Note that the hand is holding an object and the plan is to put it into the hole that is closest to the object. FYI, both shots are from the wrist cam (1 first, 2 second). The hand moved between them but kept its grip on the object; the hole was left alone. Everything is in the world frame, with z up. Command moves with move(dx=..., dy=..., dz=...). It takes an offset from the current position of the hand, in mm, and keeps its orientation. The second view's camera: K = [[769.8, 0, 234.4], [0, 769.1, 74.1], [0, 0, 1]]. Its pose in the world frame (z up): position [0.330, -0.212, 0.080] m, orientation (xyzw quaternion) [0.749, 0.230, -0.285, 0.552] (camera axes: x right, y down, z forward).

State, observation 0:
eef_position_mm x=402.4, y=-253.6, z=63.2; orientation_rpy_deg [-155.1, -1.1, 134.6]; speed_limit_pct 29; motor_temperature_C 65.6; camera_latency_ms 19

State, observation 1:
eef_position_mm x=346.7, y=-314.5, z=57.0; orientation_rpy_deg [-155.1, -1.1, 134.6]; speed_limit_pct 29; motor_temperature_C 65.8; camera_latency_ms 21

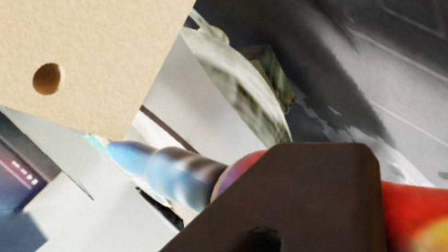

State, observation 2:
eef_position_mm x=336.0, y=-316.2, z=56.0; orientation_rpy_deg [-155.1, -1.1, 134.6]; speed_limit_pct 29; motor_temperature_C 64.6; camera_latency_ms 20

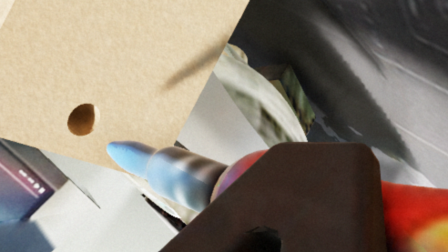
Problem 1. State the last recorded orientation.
[-155.1, -1.1, 134.6]
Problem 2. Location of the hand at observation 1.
x=346.7, y=-314.5, z=57.0
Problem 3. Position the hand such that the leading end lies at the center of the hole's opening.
move(dx=-6.9, dy=-0.3, dz=-0.3)
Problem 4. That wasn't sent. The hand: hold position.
move(dx=0.0, dy=0.0, dz=0.0)
